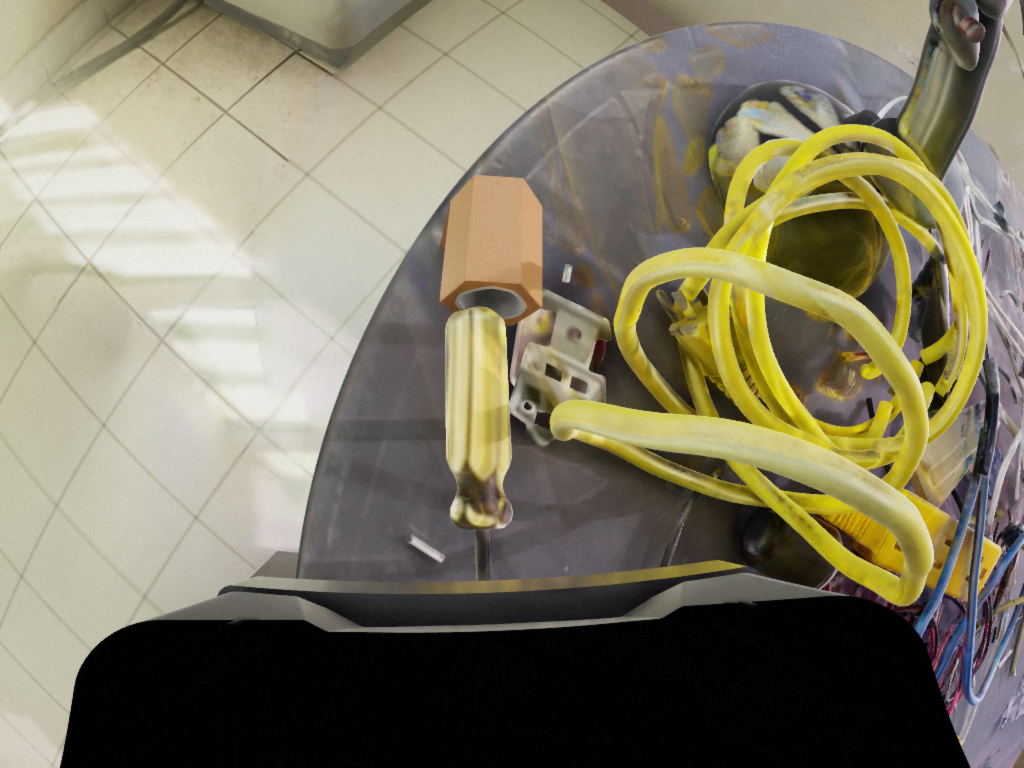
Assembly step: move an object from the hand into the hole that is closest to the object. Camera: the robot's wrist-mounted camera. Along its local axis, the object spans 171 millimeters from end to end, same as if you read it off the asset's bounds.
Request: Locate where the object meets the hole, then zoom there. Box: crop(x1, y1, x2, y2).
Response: crop(360, 220, 670, 530)
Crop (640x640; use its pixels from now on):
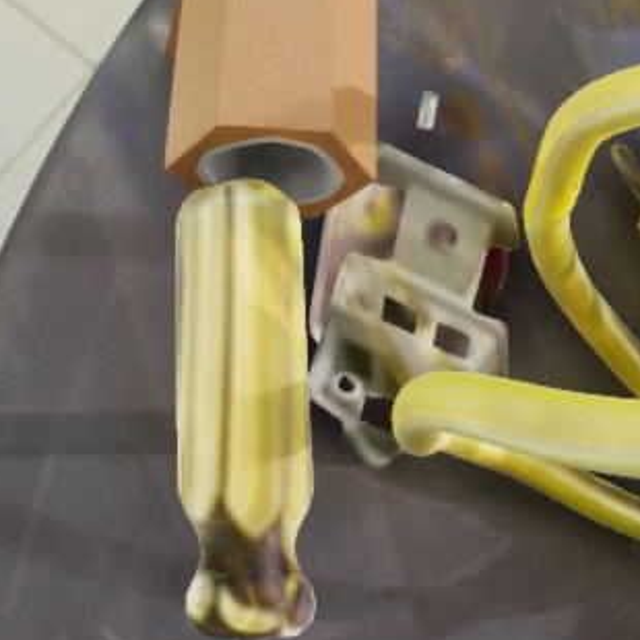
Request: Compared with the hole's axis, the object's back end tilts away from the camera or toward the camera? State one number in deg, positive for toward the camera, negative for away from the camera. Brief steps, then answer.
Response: If it were straight, the object would be seen about 62° from end-on
It's seen about 63° from end-on
Its back end leans 63 - 62 = 1° away from the camera, so its leading end points toward the camera
So: -1
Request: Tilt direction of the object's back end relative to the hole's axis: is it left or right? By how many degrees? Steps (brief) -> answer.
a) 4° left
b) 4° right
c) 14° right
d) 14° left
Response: Leading end at (237, 190)
50 mm back along its center line: (247, 527)
If it were straight, that would be at (218, 525)
The difference has a component of 28.9 px right
At about 7.46 px/mm, that's 28.9 / 7.46 = 3.9 mm
Its back end leans asin(3.9 / 50) = 4° that way, so its leading end points left
So: b
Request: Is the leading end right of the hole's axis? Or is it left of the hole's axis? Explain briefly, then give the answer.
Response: Leading end at (237, 190), hole at (270, 175)
Gap along the axis ≈ 3.0 mm
Pushed straight in, it lands at (238, 173)
Its miss has a component of 31.5 px left
Scale that way ≈ 6.66 px/mm
Offset = 31.5 / 6.66 = 4.7 mm
So: Left
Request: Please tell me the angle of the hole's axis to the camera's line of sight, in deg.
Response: 61°
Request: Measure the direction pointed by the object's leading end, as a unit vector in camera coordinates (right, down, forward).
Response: [-0.05, -0.95, 0.32]
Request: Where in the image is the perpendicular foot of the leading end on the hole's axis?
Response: (269, 192)
